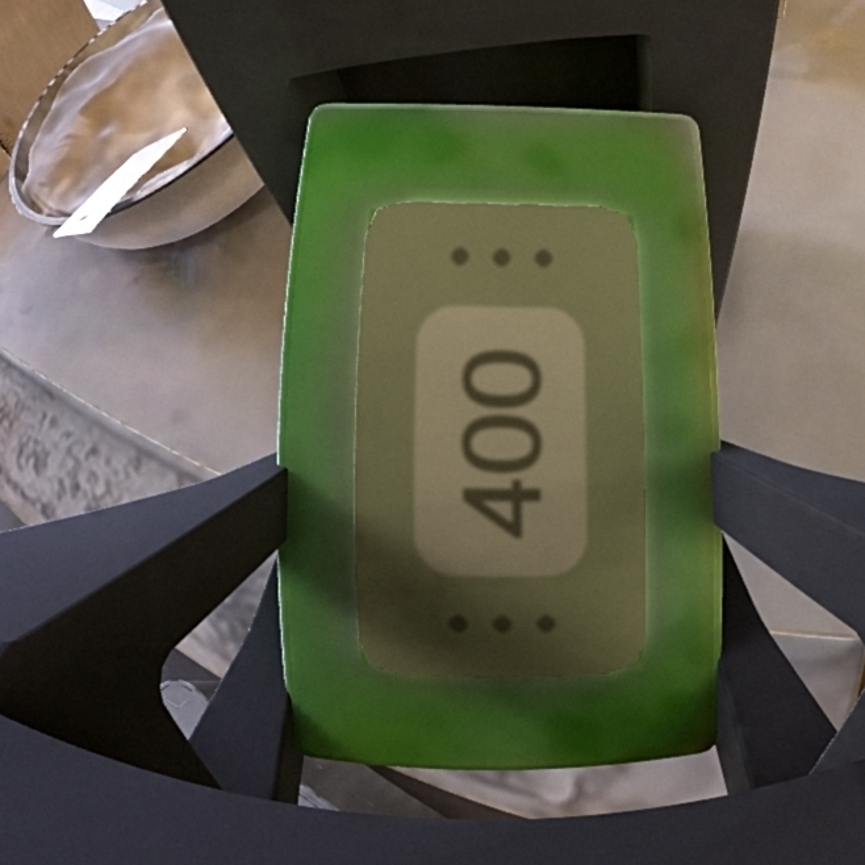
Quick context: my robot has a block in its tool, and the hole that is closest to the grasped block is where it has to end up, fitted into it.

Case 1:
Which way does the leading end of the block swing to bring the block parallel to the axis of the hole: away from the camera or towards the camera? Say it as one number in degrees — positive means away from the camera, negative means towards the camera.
20
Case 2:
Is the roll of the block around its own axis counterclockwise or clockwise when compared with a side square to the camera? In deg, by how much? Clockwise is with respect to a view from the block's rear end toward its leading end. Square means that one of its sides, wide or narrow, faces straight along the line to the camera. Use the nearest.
0 degrees
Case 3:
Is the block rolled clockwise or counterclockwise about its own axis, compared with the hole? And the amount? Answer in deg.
10 degrees clockwise
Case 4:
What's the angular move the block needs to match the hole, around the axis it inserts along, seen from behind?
10 degrees counterclockwise
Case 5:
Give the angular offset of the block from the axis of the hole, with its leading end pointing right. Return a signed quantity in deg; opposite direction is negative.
0
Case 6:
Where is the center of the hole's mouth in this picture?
(476,125)
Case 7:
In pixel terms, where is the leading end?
(503,145)
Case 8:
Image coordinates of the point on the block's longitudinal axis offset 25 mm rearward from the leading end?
(499,294)
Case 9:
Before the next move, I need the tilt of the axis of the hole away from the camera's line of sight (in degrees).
43
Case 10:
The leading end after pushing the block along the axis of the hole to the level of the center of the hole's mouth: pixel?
(503,125)
